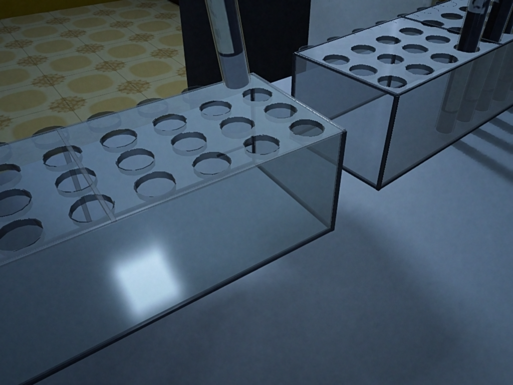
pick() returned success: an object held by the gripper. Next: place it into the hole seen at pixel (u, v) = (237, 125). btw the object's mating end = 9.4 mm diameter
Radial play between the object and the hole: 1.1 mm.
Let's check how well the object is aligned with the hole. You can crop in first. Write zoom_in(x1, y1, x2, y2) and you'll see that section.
zoom_in(140, 0, 330, 190)
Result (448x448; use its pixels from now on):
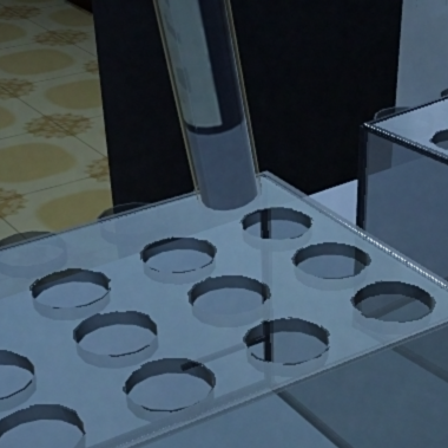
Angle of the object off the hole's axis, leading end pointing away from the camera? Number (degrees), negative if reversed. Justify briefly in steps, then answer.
If it were straight, the object would be seen about 66° from end-on
It's seen about 59° from end-on
Its top leans 66 - 59 = 7° toward the camera, so its leading end points away from the camera
Final answer: 7
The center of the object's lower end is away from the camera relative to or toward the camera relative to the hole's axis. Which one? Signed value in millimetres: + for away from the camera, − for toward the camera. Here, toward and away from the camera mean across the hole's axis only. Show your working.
Leading end at (229, 195), hole at (229, 294)
Gap along the axis ≈ 13.2 mm
Pushed straight in, it lands at (232, 276)
Its miss has a component of 18.8 px away from the camera
Scale that way ≈ 3.22 px/mm
Offset = 18.8 / 3.22 = 5.8 mm
Final answer: 5.8
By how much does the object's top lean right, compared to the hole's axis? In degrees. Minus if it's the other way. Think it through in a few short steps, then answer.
Leading end at (229, 195)
20 mm back along its center line: (204, 63)
If it were straight, that would be at (225, 54)
The difference has a component of 21.9 px left
At about 7.5 px/mm, that's 21.9 / 7.5 = 2.9 mm
Its top leans asin(2.9 / 20) = 8° that way, so its leading end points right
Final answer: -8
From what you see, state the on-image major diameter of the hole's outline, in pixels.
77 px
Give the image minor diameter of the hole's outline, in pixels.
39 px
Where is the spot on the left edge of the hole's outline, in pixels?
(189, 295)
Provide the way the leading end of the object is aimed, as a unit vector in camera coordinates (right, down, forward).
[0.14, 0.70, 0.70]
